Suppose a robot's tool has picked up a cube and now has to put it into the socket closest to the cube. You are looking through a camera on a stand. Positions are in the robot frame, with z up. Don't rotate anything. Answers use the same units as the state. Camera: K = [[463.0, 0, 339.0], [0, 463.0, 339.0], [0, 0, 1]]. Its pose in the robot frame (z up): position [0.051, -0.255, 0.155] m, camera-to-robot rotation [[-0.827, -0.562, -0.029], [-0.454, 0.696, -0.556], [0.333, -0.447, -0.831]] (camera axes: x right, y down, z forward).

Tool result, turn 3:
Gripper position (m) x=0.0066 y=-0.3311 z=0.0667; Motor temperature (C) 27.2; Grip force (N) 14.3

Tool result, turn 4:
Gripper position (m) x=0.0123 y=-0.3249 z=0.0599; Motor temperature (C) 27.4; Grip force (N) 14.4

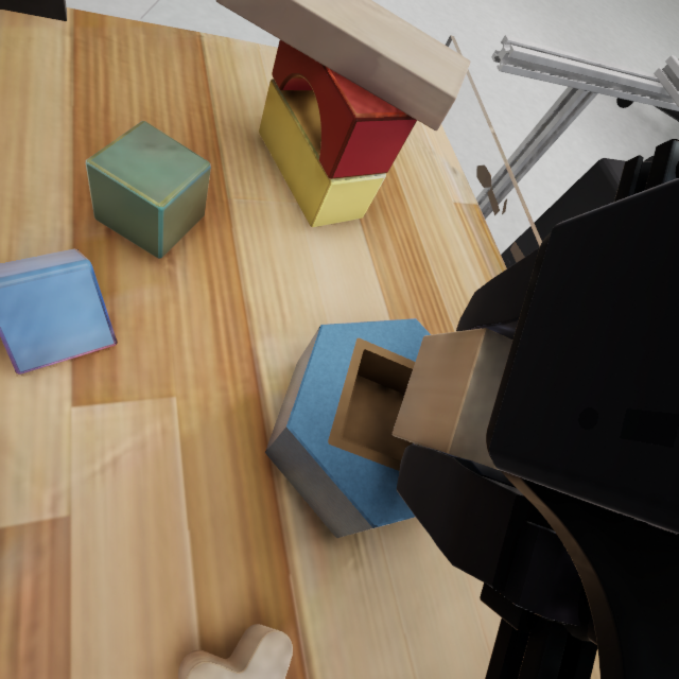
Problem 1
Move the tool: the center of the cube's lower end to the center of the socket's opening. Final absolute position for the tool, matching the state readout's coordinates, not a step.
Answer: x=0.0209 y=-0.3230 z=0.0431
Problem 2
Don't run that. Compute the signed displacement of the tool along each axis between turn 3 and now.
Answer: x=0.0057 y=0.0062 z=-0.0068
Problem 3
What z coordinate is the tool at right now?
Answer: 0.0599 m
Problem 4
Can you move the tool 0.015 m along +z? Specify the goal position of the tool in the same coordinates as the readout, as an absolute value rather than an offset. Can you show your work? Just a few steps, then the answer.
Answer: Now at x=0.0123 y=-0.3249 z=0.0599
Move by x=0.0000 y=0.0000 z=0.0150
x: 0.0123 + 0.0000 = 0.0123
y: -0.3249 + 0.0000 = -0.3249
z: 0.0599 + 0.0150 = 0.0749
Answer: x=0.0123 y=-0.3249 z=0.0749
